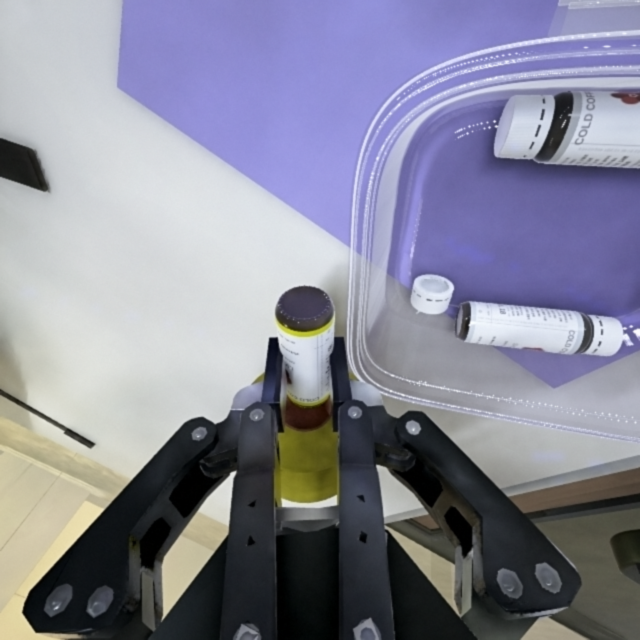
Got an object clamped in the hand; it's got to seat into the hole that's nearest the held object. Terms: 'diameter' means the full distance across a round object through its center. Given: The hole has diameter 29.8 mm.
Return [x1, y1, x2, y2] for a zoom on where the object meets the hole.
[170, 210, 440, 480]
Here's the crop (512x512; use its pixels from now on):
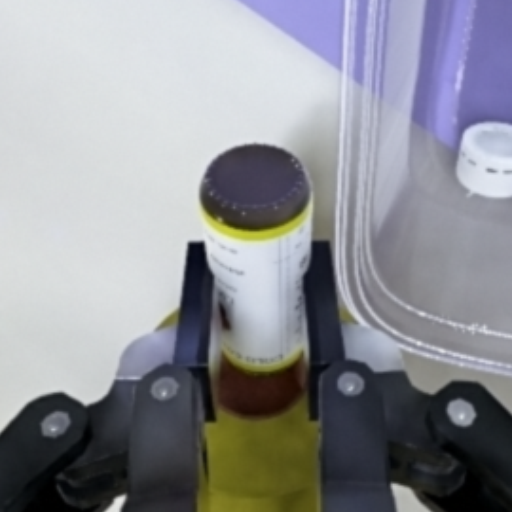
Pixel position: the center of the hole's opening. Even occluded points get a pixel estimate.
x=257, y=371
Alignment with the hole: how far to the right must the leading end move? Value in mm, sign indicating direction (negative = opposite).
-2.4
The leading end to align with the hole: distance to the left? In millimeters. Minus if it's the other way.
2.4
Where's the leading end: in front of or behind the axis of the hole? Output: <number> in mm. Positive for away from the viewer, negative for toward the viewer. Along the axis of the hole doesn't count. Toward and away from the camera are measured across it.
-2.3
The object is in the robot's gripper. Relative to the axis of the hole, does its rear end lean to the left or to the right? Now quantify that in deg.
0°
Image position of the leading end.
x=264, y=353
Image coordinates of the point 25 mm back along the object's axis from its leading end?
x=261, y=302
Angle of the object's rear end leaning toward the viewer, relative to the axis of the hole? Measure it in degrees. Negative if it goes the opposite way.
6
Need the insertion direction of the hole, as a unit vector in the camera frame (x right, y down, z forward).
[0.01, 0.77, 0.64]
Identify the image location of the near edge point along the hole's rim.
x=259, y=416
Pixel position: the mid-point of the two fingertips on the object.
x=261, y=266
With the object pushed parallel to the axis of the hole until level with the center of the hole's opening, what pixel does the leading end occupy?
x=265, y=377
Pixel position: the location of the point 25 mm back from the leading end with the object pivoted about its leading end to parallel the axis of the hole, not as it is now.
x=261, y=294
